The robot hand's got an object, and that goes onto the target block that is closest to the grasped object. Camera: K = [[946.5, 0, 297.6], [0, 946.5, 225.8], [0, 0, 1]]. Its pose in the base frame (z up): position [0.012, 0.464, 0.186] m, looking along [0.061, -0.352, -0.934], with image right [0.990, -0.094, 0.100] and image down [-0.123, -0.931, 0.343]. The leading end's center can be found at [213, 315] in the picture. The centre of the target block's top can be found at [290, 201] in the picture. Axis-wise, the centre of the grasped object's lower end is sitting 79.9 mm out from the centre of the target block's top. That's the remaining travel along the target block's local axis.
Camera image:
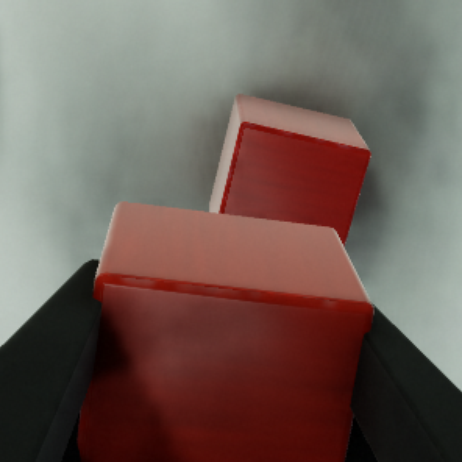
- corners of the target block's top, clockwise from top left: [241, 121], [373, 151], [337, 276], [209, 251]
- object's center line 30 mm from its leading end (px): [219, 414]
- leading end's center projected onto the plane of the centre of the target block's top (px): [207, 162]
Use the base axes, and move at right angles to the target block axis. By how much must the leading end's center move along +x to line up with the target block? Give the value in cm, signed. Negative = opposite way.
1.78
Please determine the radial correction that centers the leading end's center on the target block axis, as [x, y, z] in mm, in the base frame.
[17.8, -11.7, 0.0]
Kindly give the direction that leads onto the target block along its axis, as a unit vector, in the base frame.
[0.00, 0.00, -1.00]
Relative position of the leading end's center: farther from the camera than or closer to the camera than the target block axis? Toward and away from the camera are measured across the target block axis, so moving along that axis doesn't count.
closer
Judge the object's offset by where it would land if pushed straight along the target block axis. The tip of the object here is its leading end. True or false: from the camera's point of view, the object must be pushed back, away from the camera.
True
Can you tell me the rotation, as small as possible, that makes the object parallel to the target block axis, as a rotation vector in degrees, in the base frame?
[3, -1, 0]
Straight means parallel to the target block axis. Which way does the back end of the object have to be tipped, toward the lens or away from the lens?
Away from the lens
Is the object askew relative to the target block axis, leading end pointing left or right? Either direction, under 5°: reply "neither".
neither
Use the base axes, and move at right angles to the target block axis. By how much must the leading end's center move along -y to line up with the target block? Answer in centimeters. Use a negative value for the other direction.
1.17
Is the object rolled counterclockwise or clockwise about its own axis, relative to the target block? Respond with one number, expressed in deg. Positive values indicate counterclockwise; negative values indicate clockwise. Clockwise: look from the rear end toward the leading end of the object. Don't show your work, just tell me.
5.0
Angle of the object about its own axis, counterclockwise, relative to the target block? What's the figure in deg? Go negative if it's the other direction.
5.0
